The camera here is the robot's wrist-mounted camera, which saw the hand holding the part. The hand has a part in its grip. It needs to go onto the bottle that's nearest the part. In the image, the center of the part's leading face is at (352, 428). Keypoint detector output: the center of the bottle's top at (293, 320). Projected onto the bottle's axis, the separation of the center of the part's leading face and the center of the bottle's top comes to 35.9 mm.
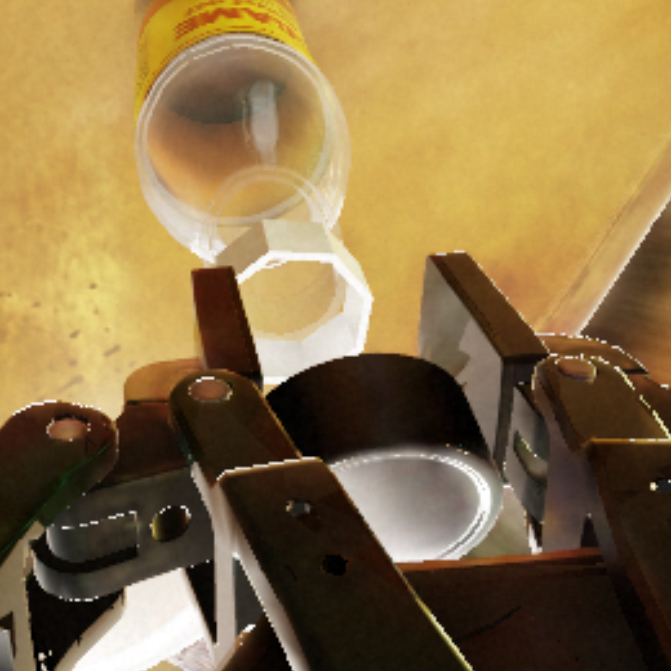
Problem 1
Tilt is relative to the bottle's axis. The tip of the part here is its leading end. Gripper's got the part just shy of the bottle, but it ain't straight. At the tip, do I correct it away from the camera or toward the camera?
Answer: Away
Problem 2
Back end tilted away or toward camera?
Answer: away
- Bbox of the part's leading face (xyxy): [240, 348, 466, 498]
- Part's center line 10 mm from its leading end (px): (368, 482)
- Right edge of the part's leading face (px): (468, 400)
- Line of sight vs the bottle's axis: 32°
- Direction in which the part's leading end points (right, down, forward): [-0.08, -0.66, 0.74]
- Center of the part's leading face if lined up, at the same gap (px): (323, 438)
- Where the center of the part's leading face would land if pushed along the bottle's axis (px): (316, 311)
